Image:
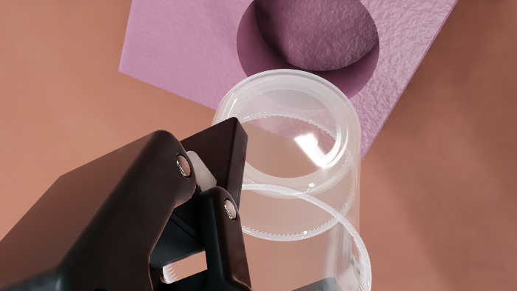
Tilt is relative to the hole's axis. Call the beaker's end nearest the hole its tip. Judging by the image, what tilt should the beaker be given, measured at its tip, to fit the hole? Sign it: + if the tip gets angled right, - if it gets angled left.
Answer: 5°
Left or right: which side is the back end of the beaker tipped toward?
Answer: Right
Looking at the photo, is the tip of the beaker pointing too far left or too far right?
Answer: It's pointing too far left.
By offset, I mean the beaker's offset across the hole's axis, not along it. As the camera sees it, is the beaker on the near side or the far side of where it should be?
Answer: the far side
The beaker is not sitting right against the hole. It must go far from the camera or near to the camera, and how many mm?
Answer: Near to the camera, by 16.1 mm.
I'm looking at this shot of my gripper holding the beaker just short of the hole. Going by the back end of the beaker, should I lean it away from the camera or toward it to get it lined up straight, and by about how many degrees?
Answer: Away from the camera, 5°
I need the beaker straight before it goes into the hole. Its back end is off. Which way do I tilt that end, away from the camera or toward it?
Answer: Away from the camera.
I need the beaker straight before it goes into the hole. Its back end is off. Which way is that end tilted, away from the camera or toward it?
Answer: Toward the camera.
